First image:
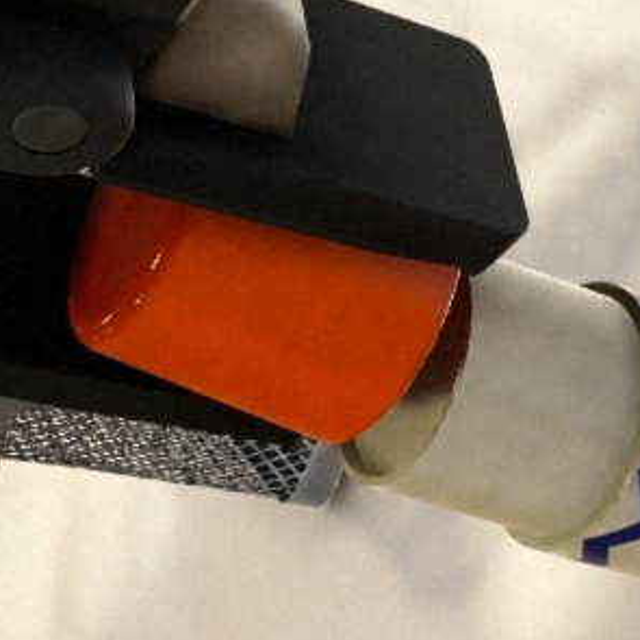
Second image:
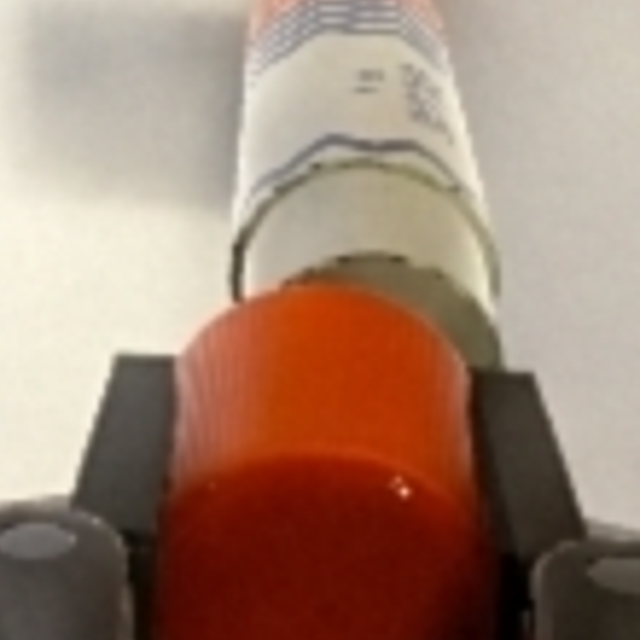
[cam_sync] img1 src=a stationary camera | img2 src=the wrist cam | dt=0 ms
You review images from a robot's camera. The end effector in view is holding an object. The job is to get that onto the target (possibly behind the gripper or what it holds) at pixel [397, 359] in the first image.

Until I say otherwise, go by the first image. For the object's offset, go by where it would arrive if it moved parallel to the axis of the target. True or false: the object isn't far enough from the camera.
True
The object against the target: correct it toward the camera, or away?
away
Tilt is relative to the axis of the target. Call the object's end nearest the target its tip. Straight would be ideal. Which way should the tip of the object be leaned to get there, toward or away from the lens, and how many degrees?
Away from the lens, 3°
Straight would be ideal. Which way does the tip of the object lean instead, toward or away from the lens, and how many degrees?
Toward the lens, 3°
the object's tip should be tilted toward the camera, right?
no
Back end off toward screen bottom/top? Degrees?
Toward screen top, 4°
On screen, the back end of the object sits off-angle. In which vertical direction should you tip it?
Down
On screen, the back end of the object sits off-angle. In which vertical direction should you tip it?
Down
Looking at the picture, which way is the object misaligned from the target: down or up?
Up
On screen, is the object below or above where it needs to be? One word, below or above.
above
